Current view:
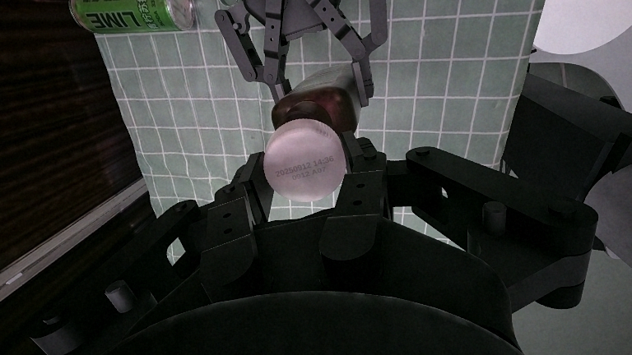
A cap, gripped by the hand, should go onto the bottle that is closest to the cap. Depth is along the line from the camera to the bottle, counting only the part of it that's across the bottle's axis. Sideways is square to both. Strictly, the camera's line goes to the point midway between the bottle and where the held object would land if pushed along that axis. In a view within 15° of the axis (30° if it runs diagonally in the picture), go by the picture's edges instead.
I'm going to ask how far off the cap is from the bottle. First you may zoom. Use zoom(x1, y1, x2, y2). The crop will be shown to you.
zoom(240, 50, 390, 200)
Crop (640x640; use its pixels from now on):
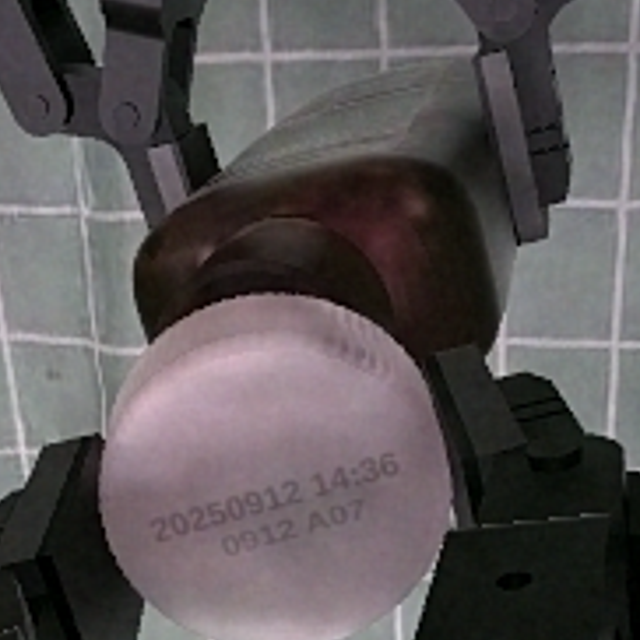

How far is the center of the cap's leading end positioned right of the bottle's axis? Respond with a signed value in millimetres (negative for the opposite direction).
7.1

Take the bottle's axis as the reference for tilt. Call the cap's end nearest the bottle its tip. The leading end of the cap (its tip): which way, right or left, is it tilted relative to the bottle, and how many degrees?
Left, 12.5°

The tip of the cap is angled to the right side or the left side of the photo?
It is angled to the left side.

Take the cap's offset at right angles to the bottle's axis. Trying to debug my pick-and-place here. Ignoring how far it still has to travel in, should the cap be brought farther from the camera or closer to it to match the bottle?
Farther

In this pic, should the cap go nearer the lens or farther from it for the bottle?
Farther

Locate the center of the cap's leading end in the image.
(275, 452)

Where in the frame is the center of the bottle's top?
(261, 373)

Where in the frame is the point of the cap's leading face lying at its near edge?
(357, 311)

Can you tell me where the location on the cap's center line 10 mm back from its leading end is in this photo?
(276, 488)

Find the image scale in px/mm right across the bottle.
6.8

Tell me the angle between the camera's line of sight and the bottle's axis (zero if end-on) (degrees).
24.9°

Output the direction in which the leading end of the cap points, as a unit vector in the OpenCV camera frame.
[-0.05, -0.49, 0.87]

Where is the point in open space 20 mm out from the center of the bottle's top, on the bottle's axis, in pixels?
(227, 425)

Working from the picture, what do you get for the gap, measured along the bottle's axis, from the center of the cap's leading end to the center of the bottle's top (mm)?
31.7 mm

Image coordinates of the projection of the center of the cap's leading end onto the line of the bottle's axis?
(203, 461)

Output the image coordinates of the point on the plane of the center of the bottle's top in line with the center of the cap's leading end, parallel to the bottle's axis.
(323, 365)
